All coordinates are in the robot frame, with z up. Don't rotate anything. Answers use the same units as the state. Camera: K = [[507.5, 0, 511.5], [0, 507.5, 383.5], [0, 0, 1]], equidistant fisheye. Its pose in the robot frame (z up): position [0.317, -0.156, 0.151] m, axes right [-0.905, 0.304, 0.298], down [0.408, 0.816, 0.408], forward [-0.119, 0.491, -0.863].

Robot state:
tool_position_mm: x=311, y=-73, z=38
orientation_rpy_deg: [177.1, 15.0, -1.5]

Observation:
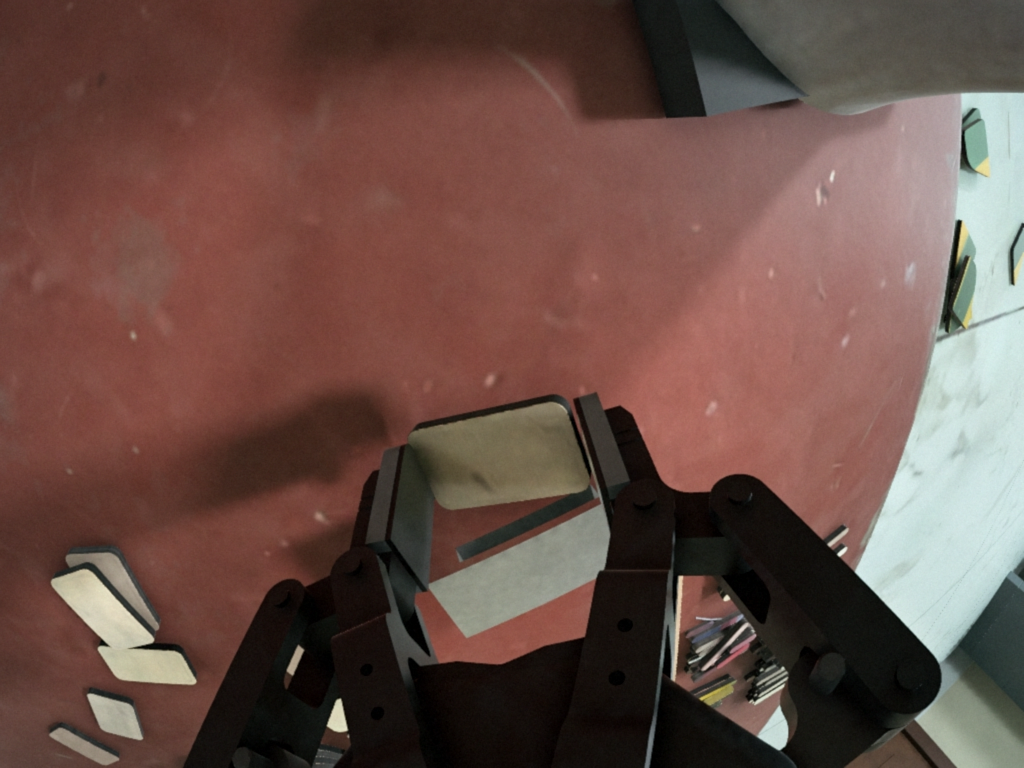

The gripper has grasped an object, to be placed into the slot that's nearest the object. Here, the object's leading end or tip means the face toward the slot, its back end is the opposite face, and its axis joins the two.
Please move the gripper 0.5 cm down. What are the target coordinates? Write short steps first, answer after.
Now at x=311, y=-73, z=38
Move by x=0, y=0, z=-5
x: 311 + 0 = 311
y: -73 + 0 = -73
z: 38 - 5 = 33
Answer: x=311, y=-73, z=33
